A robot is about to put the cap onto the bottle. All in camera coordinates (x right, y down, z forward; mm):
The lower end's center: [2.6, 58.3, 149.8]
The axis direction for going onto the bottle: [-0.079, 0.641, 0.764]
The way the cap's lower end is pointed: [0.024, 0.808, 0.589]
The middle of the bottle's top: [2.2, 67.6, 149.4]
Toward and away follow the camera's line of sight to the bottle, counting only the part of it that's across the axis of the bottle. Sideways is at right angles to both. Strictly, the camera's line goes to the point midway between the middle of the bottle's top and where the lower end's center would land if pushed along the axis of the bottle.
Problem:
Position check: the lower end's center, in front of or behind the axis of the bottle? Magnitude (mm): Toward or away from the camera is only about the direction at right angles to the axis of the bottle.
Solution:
Behind, 7.0 mm
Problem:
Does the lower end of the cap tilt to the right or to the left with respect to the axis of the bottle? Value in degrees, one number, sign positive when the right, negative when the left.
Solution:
10
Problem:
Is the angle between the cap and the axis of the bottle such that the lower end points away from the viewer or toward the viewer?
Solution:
Toward
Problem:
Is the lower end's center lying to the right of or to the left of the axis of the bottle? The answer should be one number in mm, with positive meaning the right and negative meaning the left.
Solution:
-2.2
